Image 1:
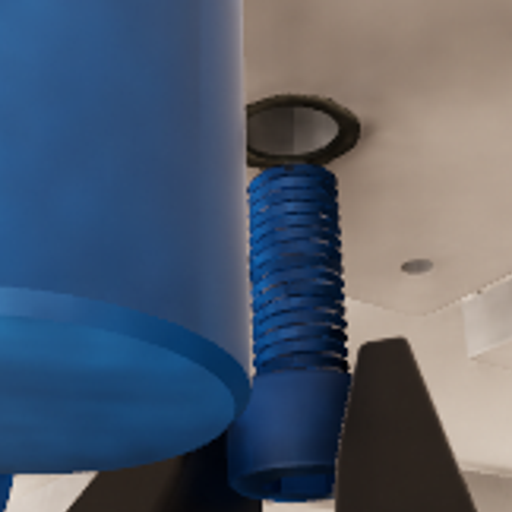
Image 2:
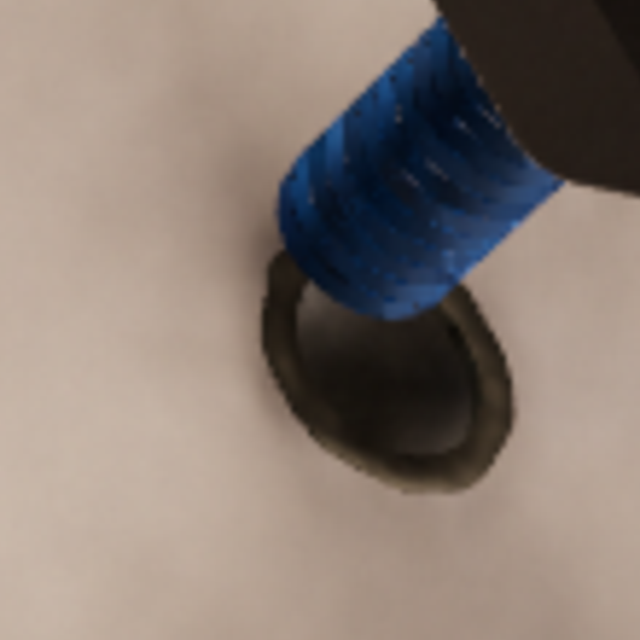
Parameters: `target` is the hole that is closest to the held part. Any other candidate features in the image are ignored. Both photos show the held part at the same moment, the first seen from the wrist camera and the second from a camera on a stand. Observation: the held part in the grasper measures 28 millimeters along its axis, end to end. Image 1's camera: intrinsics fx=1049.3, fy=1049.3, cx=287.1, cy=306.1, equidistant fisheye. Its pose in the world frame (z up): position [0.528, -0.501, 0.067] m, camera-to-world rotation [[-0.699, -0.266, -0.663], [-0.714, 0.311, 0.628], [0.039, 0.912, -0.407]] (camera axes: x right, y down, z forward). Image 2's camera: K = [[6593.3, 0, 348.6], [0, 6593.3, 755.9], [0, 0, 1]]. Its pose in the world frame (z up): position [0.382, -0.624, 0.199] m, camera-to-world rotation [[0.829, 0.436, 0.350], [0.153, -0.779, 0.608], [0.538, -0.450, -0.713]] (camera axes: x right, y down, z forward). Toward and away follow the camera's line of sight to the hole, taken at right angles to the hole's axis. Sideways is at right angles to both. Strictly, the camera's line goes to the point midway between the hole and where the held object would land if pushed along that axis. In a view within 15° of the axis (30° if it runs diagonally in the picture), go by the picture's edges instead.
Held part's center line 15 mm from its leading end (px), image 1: (299, 336)
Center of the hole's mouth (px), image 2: (389, 358)
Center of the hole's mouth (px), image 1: (289, 135)
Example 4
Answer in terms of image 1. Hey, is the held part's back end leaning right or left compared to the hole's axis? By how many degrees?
0°
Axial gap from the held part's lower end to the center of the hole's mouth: 2 mm
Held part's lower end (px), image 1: (292, 183)
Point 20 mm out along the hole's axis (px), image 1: (299, 345)
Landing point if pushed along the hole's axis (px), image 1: (291, 162)
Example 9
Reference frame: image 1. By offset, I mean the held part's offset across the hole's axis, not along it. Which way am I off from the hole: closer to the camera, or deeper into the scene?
Deeper into the scene.
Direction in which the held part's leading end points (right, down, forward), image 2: [-0.53, 0.46, 0.71]
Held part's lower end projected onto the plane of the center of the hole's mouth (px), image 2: (330, 263)
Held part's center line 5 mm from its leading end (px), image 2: (427, 170)
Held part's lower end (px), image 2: (360, 235)
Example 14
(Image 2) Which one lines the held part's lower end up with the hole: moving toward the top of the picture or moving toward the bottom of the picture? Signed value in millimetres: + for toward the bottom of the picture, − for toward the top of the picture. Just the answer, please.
4
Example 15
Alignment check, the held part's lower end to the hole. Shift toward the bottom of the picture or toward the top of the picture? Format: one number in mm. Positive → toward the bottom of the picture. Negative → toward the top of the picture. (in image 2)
4
